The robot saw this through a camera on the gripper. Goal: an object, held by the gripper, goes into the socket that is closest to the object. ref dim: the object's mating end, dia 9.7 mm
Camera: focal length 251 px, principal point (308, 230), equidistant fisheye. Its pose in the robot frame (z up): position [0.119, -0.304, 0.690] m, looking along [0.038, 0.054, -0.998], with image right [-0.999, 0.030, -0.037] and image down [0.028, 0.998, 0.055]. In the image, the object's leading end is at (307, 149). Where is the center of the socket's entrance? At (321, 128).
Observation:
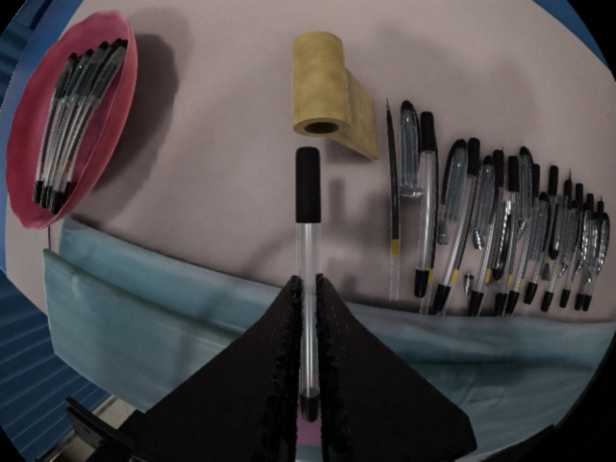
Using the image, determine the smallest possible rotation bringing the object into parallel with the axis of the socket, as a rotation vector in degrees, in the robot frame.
[0, 0, 1]
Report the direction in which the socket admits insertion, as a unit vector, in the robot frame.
[0.00, -1.00, 0.00]
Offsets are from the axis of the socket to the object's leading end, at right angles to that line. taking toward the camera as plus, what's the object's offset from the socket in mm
+3 mm
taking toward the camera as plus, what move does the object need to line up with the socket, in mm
-3 mm
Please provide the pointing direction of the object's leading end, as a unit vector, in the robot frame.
[-0.02, -1.00, 0.00]
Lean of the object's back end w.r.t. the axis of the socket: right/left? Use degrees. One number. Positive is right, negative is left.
-1.2
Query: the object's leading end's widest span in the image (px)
24 px
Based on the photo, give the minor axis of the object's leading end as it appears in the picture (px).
6 px
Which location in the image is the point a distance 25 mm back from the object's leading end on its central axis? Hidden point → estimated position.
(308, 213)
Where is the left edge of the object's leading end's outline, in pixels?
(295, 149)
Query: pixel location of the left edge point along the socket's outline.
(303, 128)
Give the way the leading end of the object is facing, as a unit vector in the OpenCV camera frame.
[-0.01, -1.00, -0.06]
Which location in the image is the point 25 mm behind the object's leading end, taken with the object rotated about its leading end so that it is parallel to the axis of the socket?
(309, 213)
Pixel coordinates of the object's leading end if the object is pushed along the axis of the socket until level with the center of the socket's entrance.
(306, 126)
